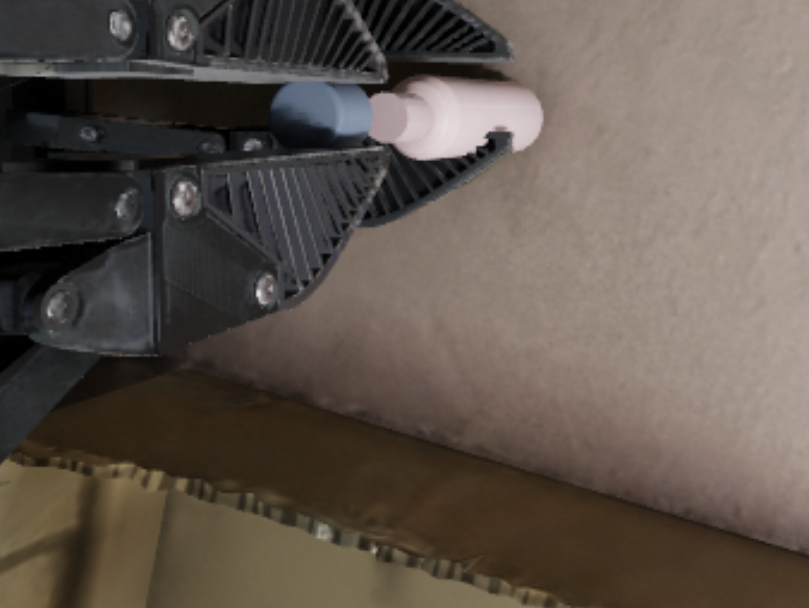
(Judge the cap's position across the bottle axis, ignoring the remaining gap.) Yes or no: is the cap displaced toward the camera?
Yes
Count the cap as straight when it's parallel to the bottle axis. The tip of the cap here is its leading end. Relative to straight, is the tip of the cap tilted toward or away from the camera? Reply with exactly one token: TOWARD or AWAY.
AWAY
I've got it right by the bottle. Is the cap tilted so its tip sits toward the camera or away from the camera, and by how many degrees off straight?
Tip away from the camera, 9°
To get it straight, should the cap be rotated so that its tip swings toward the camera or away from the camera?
Toward the camera
